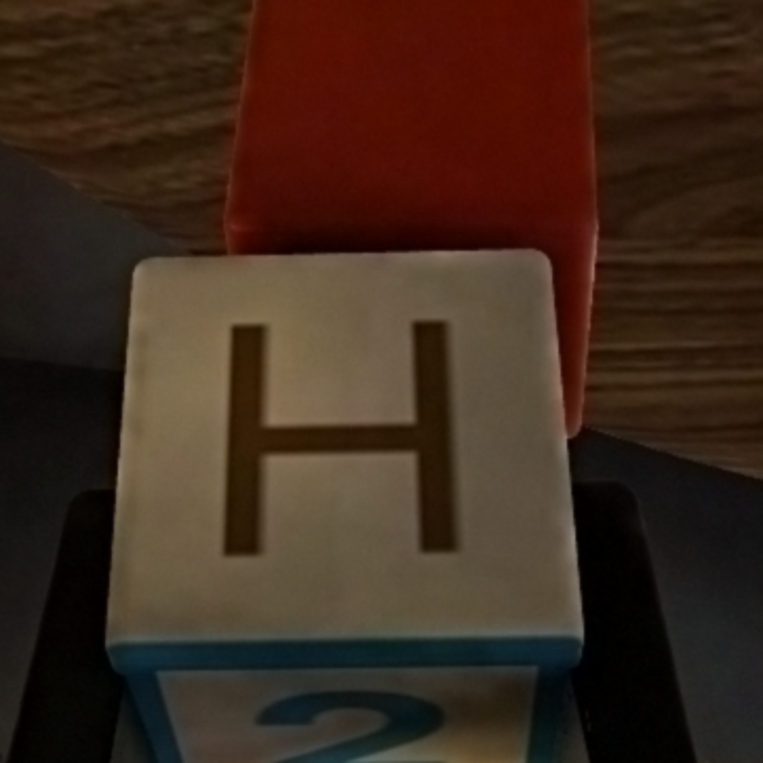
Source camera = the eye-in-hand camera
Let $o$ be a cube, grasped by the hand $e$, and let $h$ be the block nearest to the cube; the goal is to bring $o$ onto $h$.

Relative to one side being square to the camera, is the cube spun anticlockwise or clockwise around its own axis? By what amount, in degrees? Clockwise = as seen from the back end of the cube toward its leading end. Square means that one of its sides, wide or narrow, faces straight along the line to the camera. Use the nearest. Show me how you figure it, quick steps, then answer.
Across its leading end, its midline runs from [155, 357] to [540, 349]
Square to the camera, that would run from [155, 354] to [539, 352]
So it's rolled about 2° anticlockwise
Answer: 2° anticlockwise
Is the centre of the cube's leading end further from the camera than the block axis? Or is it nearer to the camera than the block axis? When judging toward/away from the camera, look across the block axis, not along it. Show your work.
Leading end at [347, 353], block at [411, 340]
Gap along the axis ≈ 6.2 mm
Pushed straight on, it lands at [351, 291]
Its miss has a component of 45.2 px nearer to the camera
Scale that way ≈ 7.36 px/mm
Offset = 45.2 / 7.36 = 6.1 mm
Answer: nearer
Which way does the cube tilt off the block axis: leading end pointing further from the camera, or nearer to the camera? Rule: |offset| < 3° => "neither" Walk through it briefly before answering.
If it were straight, the cube would be seen about 54° from end-on
It's seen about 59° from end-on
Its back end leans 59 - 54 = 5° further from the camera, so its leading end points nearer to the camera
Answer: nearer
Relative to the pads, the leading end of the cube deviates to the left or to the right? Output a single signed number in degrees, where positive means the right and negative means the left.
0
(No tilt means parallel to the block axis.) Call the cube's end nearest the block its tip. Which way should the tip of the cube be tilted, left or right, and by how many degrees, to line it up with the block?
Right, 4 degrees
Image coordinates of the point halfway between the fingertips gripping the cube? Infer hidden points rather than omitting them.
[351, 580]
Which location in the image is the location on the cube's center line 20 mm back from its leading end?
[349, 592]
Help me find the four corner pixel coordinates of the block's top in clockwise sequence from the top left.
[219, 222], [601, 229], [581, 445], [249, 435]
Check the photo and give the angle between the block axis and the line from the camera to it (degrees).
53
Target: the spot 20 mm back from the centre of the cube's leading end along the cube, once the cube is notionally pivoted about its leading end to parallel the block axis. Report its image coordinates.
[331, 579]
